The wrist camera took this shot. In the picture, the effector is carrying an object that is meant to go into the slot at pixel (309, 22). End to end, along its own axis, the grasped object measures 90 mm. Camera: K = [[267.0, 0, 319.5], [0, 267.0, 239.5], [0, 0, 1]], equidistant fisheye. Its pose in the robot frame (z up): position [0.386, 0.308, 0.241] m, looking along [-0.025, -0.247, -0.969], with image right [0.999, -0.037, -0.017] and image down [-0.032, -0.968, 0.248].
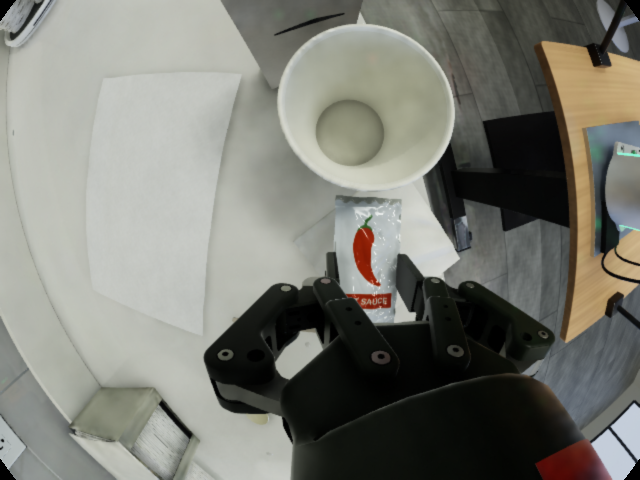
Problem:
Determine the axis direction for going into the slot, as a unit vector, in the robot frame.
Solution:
[-0.33, 0.94, 0.00]

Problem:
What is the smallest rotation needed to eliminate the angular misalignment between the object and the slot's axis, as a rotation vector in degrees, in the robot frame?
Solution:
[10, 3, 23]

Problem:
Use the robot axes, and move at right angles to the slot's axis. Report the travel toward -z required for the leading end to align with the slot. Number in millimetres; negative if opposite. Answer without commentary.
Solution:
-20.0

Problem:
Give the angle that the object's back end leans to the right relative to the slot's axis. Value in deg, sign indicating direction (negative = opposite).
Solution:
-21

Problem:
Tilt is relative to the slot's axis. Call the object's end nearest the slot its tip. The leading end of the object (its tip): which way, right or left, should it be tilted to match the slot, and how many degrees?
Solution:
Left, 21°

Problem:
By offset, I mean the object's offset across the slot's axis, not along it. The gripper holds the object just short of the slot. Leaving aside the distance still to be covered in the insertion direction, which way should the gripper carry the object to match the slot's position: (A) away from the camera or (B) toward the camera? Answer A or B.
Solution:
B

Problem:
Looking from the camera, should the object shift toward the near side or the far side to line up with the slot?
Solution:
Near side

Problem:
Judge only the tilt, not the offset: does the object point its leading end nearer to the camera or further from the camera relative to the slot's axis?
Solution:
Further

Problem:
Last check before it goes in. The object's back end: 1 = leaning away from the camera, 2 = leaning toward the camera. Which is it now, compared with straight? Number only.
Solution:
2

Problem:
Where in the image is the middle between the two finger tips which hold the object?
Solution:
(365, 266)

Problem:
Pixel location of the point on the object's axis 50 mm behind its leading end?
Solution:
(366, 274)

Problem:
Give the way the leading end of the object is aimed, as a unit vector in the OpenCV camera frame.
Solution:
[0.03, -1.00, -0.07]

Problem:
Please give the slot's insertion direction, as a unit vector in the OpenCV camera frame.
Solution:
[-0.36, -0.90, -0.23]

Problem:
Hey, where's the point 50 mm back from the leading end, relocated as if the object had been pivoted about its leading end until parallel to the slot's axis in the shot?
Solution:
(392, 265)

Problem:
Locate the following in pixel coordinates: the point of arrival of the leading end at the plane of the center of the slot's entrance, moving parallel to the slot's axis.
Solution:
(304, 39)

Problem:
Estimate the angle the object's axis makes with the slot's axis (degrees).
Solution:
25°
